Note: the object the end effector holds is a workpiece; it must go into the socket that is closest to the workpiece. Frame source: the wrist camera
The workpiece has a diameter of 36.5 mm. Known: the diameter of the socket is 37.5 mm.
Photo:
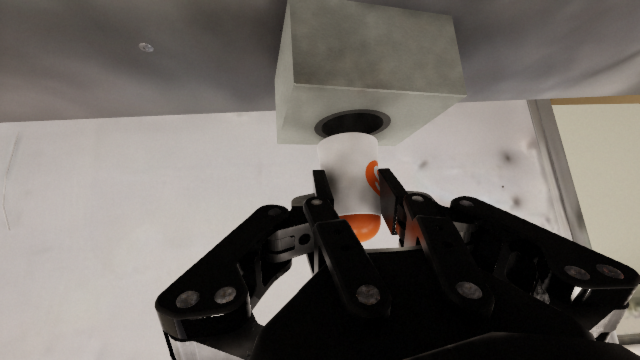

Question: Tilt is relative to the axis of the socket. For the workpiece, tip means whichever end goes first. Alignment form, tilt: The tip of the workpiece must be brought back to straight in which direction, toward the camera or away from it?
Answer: The tip must be brought back 5° toward the camera.
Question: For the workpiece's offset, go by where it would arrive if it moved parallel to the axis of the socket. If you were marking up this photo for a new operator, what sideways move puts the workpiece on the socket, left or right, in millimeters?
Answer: Right, 4.1 mm
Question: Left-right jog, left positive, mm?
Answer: -4.1 mm
